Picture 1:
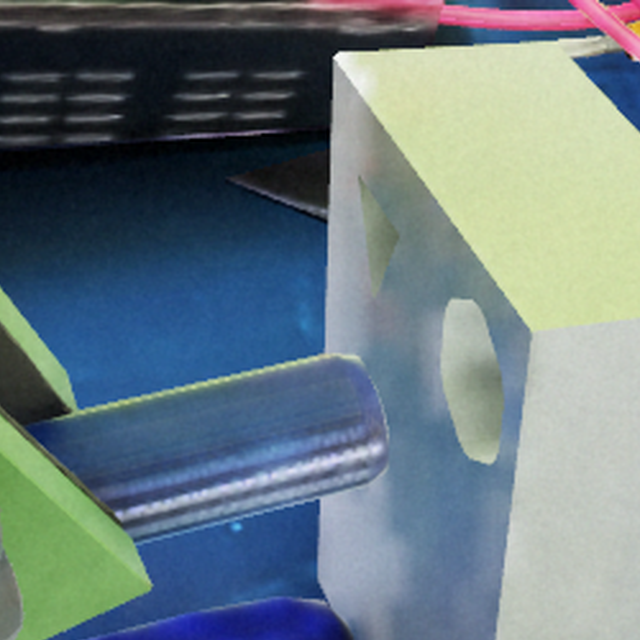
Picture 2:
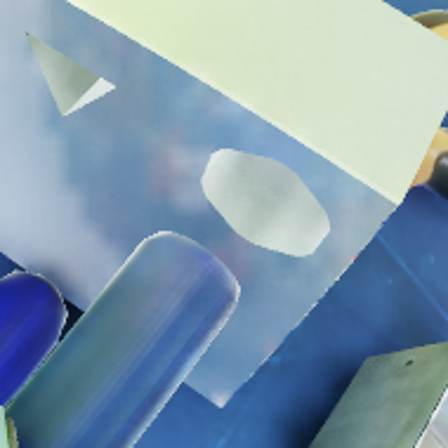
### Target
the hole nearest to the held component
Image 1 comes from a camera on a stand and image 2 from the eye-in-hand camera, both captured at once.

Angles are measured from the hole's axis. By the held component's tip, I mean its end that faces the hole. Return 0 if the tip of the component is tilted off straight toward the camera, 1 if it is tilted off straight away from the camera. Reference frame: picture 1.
0

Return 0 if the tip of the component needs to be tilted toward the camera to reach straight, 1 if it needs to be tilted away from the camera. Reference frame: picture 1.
1

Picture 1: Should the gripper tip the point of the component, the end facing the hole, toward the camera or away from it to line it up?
Away from it

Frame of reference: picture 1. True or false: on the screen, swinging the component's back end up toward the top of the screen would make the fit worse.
False

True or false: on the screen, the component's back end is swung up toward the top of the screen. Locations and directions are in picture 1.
False

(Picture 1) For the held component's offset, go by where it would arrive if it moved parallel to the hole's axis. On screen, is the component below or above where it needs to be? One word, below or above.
below

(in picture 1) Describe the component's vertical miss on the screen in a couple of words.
Too far down

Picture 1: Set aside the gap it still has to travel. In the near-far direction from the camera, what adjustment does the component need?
Move it nearer the camera.
